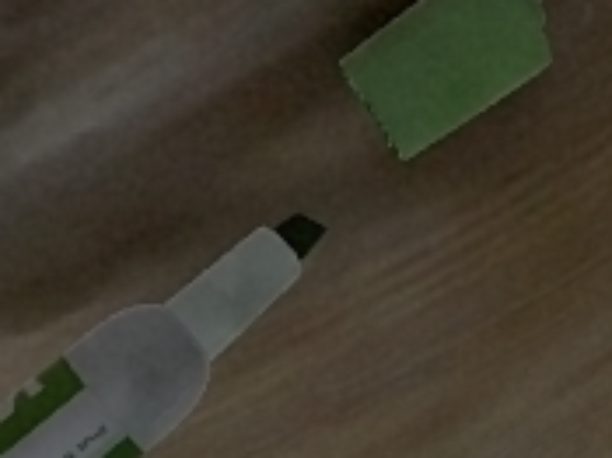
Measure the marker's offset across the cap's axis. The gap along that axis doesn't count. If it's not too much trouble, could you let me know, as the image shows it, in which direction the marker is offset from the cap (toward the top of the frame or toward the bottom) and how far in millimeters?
Toward the bottom of the frame, 8 mm
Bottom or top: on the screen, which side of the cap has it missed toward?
bottom
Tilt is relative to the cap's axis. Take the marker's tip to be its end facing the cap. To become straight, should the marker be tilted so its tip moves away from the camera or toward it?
It should be tilted so its tip moves toward the camera.
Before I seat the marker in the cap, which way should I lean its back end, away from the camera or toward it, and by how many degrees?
Away from the camera, by 20.2 degrees.
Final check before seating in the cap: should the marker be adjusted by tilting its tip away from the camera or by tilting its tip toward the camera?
It should be adjusted by tilting its tip 20.2° toward the camera.
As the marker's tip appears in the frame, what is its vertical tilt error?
Tip tilted up
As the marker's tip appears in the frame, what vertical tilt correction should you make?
Tip tilted down
